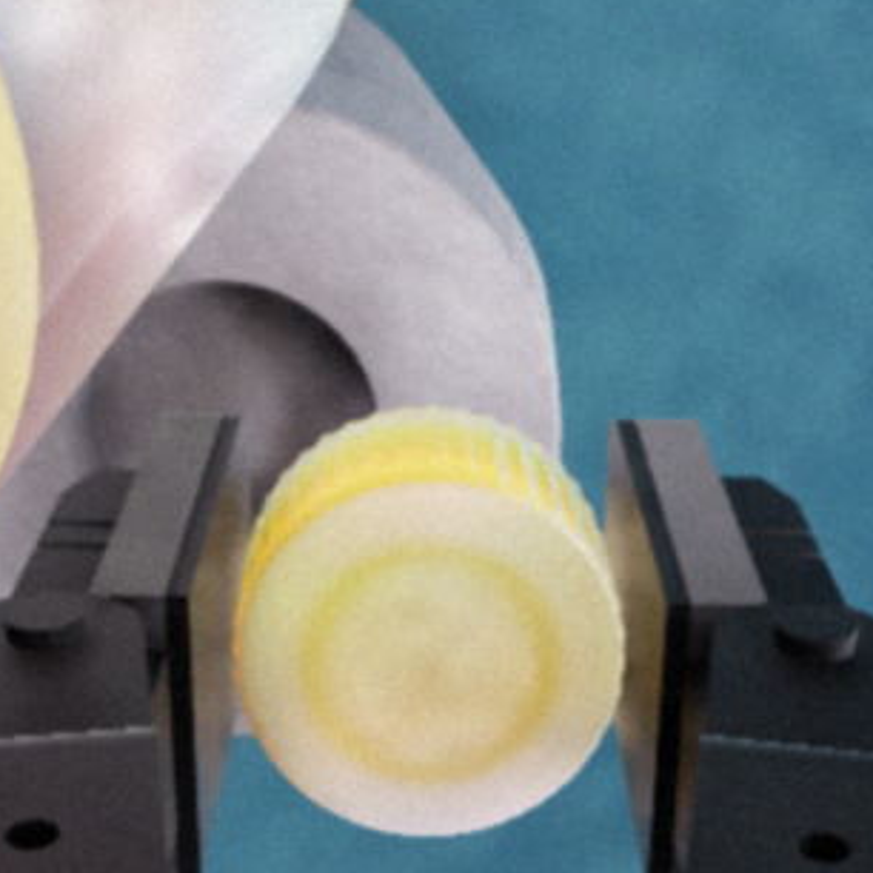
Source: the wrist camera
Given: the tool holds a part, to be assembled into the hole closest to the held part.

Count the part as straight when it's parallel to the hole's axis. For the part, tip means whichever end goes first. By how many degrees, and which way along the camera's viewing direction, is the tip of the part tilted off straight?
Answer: 4° away from the camera
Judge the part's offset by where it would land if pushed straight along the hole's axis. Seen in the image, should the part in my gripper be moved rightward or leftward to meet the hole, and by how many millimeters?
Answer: Leftward, 21.5 mm
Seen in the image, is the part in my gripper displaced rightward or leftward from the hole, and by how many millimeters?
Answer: Rightward, 21.5 mm
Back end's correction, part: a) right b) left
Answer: b
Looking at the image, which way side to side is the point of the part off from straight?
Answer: Left
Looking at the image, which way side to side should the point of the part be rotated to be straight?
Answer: Right
